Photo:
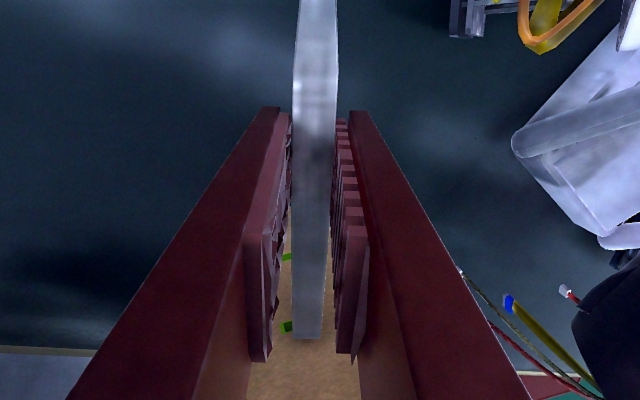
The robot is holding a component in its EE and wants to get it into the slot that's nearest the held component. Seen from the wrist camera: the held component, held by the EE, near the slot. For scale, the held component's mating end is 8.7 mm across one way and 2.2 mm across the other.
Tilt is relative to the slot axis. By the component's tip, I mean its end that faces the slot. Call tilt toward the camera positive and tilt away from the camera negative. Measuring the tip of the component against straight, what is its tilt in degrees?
-2°

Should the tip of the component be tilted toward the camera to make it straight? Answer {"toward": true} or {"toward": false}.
{"toward": true}

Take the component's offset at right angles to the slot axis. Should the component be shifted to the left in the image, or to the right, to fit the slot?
It should be shifted to the left.

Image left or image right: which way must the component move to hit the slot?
Image left

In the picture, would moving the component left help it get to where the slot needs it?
Yes

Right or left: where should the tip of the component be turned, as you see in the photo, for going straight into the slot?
right

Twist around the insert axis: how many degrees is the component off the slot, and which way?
15°, clockwise

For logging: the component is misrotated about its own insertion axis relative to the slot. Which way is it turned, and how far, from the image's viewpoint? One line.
clockwise 15 degrees

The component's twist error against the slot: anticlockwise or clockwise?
The twist error is clockwise.

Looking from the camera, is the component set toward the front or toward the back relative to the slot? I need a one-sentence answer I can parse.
It is set toward the front.

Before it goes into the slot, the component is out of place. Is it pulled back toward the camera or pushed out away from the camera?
Pulled back
